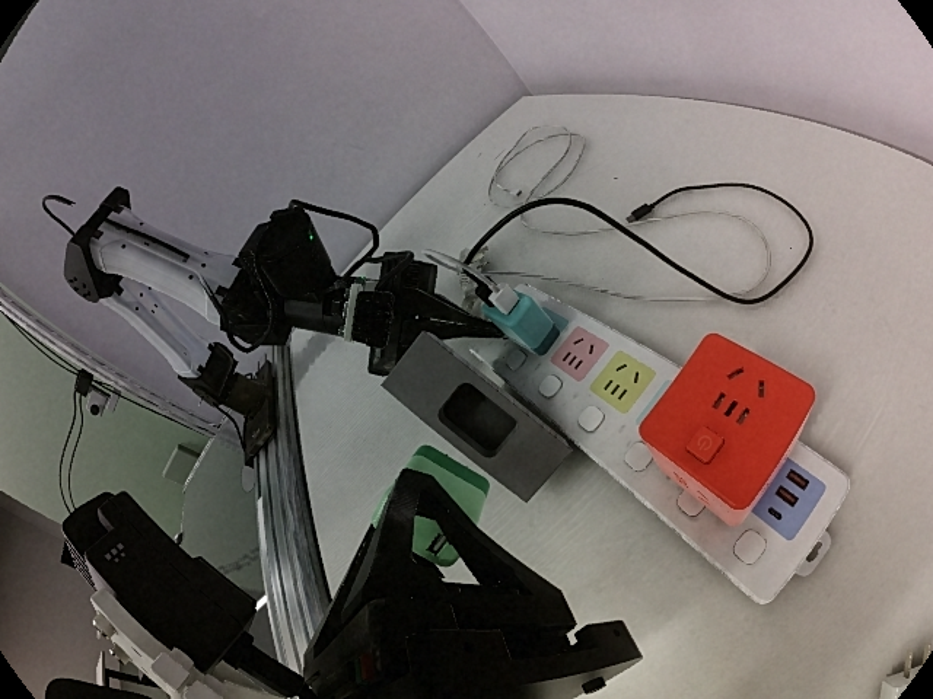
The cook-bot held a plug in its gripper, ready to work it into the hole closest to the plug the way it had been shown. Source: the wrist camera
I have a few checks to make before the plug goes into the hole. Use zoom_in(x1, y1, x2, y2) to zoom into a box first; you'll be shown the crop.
zoom_in(360, 340, 610, 590)
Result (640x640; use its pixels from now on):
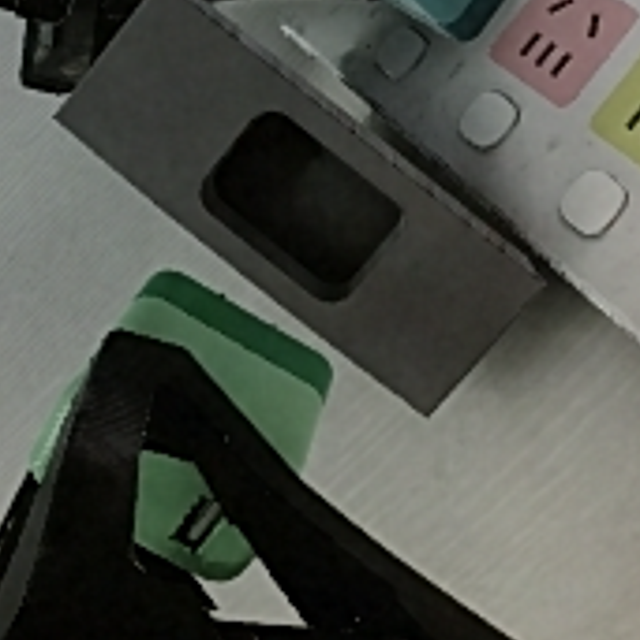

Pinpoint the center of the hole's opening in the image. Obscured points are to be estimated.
[301, 208]

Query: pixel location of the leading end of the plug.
[243, 317]

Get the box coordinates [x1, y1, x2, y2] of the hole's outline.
[189, 99, 415, 313]

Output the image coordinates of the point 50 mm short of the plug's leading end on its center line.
[171, 455]

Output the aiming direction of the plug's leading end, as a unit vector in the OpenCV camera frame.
[0.22, -0.21, 0.95]

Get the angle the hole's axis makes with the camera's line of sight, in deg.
10°

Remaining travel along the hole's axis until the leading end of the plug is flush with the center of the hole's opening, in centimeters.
Can't tell exactly from nearly end-on: about 2.00 to 4.40 cm. A side view would settle it.

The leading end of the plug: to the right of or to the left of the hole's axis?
Left

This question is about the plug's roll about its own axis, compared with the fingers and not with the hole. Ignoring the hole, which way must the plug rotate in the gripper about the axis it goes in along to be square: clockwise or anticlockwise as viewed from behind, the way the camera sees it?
clockwise

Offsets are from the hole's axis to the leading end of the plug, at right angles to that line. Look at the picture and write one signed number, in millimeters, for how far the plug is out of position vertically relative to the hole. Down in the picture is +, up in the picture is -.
+19.6 mm

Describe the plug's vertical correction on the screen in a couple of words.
Move it up

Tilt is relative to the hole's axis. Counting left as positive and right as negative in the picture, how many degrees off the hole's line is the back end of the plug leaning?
6°

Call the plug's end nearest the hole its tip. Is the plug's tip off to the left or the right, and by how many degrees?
The right, 6°

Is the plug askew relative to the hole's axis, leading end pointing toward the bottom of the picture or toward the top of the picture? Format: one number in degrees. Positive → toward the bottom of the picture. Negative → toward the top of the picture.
-14

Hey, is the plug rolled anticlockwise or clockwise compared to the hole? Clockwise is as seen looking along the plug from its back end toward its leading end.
Anticlockwise

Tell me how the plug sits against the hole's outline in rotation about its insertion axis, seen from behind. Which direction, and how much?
Counterclockwise, 8 degrees

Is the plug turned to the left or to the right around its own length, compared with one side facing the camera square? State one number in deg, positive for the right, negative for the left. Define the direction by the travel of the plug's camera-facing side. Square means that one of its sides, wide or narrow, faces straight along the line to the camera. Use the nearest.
5

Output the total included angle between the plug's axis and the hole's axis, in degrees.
16°
